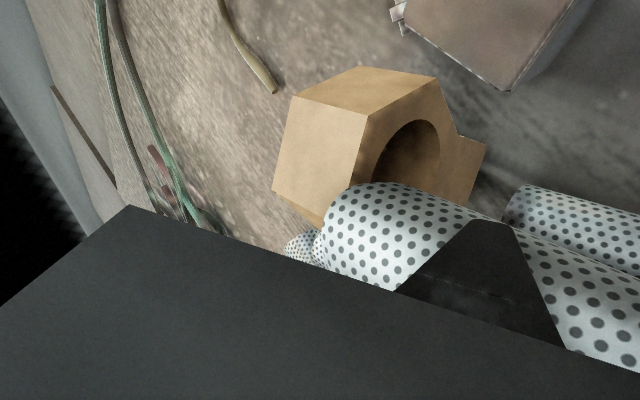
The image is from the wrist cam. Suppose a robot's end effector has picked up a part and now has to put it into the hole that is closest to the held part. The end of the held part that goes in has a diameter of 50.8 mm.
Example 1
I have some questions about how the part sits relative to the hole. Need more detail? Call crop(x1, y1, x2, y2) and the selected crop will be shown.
crop(170, 30, 540, 400)
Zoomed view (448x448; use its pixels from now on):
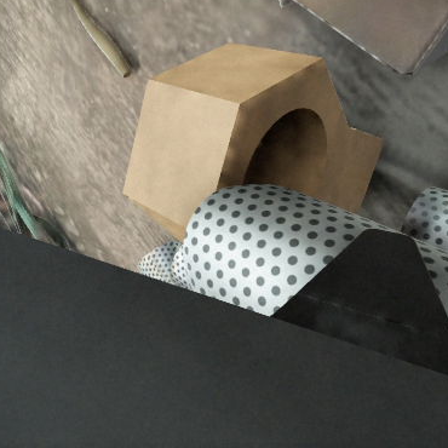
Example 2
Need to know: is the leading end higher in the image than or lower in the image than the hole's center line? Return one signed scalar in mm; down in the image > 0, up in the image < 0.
+29.9
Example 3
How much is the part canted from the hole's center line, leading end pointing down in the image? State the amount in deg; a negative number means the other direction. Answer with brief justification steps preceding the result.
Leading end at x=228, y=242
20 mm back along its center line: x=274, y=268
If it were straight, that would be at x=275, y=268
The difference has a component of 1.0 px down in the image
At about 3.16 px/mm, that's 1.0 / 3.16 = 0.3 mm
Its back end leans asin(0.3 / 20) = 1° that way, so its leading end points up in the image
Answer: -1
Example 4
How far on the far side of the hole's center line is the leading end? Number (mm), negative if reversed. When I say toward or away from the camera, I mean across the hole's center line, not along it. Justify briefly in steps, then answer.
Leading end at x=228, y=242, hole at x=286, y=178
Gap along the axis ≈ 3.0 mm
Pushed straight in, it lands at x=221, y=239
Its miss has a component of 33.8 px towards the camera
Scale that way ≈ 1.49 px/mm
Offset = 33.8 / 1.49 = 22.7 mm
Answer: -22.7
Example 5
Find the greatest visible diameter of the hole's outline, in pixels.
142 px
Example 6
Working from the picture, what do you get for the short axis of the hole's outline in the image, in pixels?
73 px
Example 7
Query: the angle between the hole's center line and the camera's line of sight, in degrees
60°
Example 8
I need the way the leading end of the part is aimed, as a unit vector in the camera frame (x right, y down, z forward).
[-0.67, -0.36, 0.65]
